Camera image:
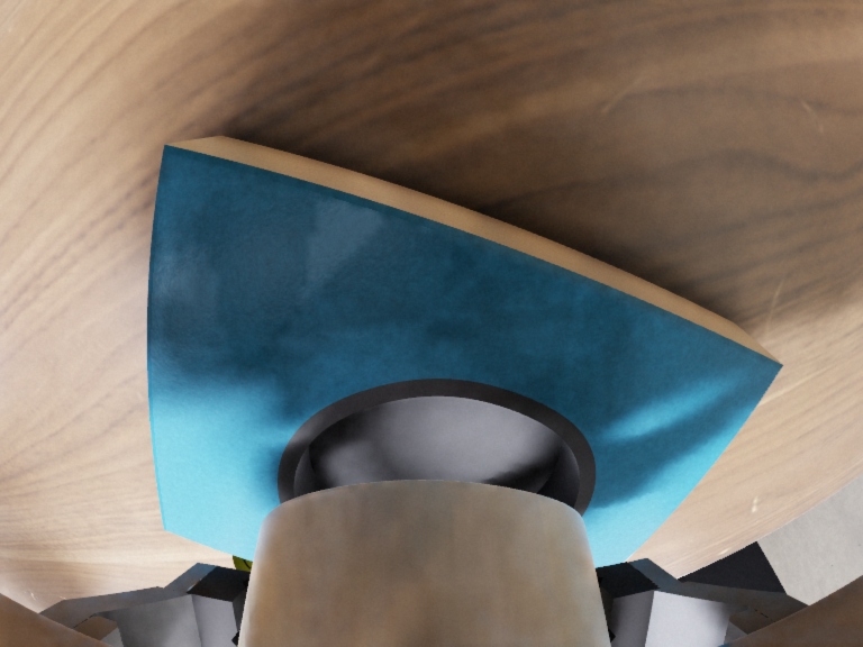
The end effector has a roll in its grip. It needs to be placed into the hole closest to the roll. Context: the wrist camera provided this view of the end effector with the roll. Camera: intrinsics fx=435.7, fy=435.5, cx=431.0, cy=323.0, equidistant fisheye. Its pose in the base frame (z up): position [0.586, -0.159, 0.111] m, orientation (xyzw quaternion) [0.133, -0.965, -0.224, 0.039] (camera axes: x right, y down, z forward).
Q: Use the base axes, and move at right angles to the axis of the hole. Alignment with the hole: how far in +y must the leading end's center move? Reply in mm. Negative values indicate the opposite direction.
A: 2.3

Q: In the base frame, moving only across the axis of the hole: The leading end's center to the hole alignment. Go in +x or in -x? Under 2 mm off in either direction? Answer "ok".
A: -x

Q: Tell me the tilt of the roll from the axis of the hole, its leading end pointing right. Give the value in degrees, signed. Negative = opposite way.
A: -1

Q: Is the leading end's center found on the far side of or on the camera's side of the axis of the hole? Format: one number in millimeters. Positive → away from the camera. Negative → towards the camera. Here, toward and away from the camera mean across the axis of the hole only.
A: -3.4

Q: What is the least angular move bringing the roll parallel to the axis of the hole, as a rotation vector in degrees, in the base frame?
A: [11, 4, 0]

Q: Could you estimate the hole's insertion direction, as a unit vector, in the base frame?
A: [0.00, 0.00, -1.00]

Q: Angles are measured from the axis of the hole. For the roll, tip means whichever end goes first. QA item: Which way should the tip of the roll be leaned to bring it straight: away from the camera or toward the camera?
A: The tip should be leaned 11° away from the camera.

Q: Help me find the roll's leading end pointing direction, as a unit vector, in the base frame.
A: [0.07, -0.19, -0.98]
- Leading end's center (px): [422, 560]
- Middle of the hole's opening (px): [437, 511]
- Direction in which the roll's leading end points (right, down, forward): [-0.03, -0.61, 0.79]
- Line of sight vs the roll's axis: 69°

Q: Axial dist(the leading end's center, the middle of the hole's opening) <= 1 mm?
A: No
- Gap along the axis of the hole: 16.3 mm
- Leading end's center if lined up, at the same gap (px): [439, 568]
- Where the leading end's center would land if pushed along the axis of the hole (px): [422, 502]
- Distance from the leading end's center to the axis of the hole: 4.9 mm
